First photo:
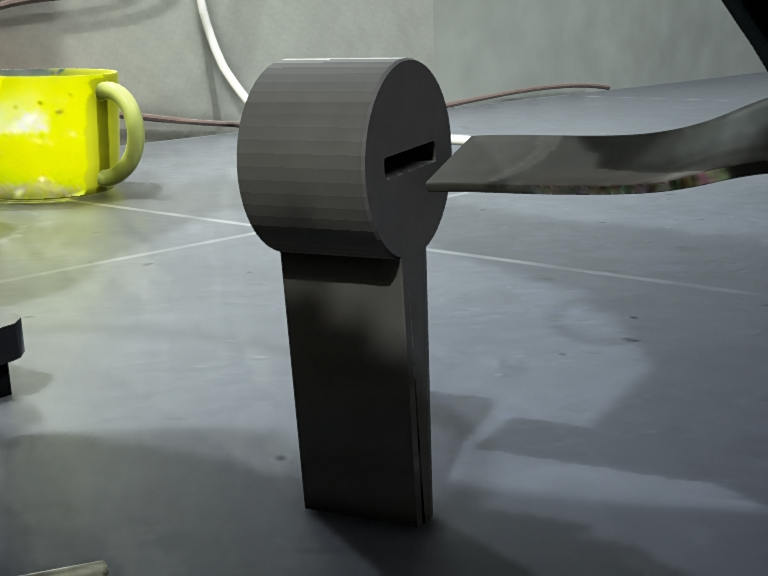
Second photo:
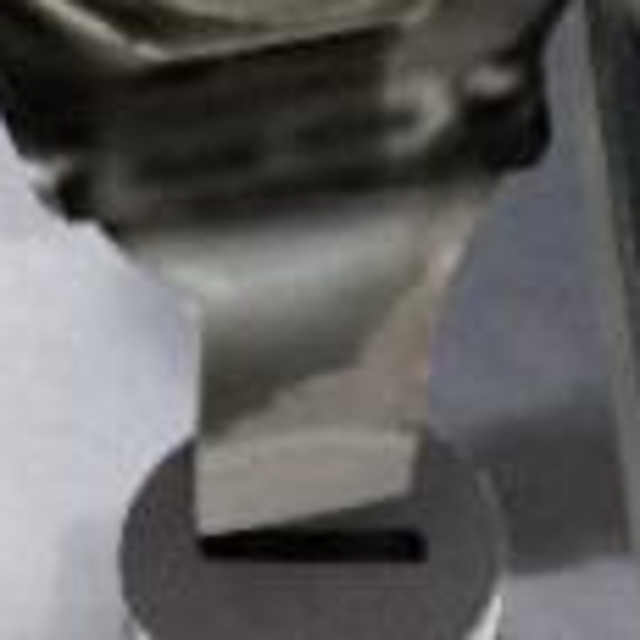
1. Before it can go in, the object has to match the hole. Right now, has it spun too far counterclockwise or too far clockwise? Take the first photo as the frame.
counterclockwise

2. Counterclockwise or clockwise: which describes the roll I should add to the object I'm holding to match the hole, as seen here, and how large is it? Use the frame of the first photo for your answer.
Clockwise, 17°.
